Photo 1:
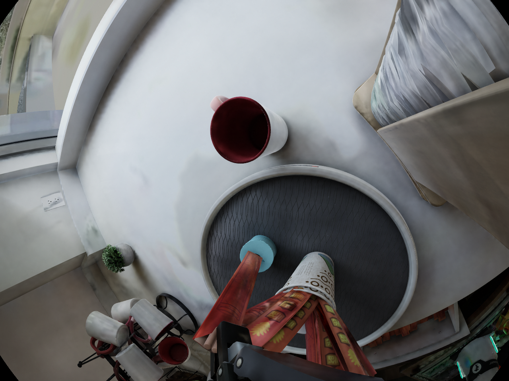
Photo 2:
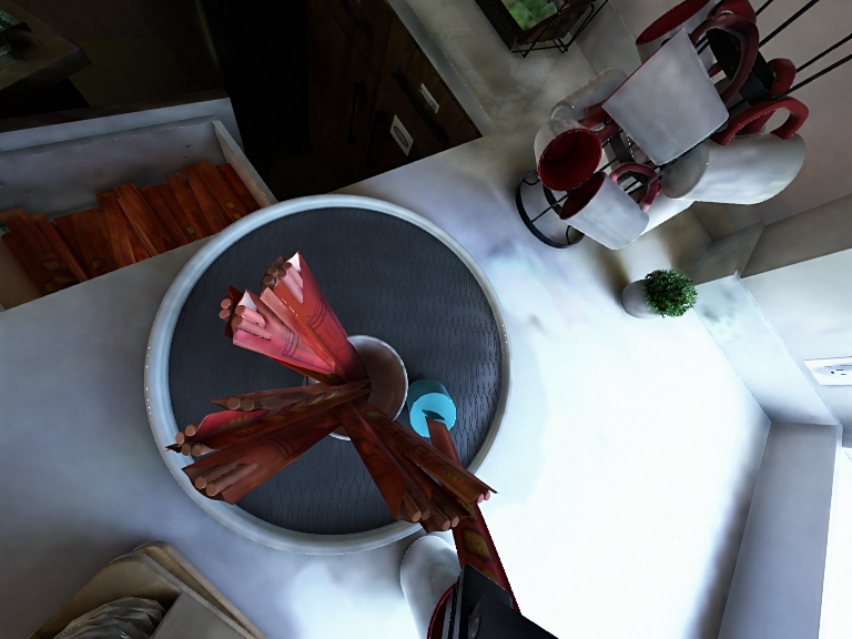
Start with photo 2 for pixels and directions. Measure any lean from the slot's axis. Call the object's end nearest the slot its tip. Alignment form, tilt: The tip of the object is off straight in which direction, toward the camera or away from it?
The tip is off straight by 5° away from the camera.

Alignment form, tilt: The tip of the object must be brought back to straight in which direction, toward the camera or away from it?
The tip must be brought back 5° toward the camera.

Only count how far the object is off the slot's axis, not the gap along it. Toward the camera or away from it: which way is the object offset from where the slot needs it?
Away
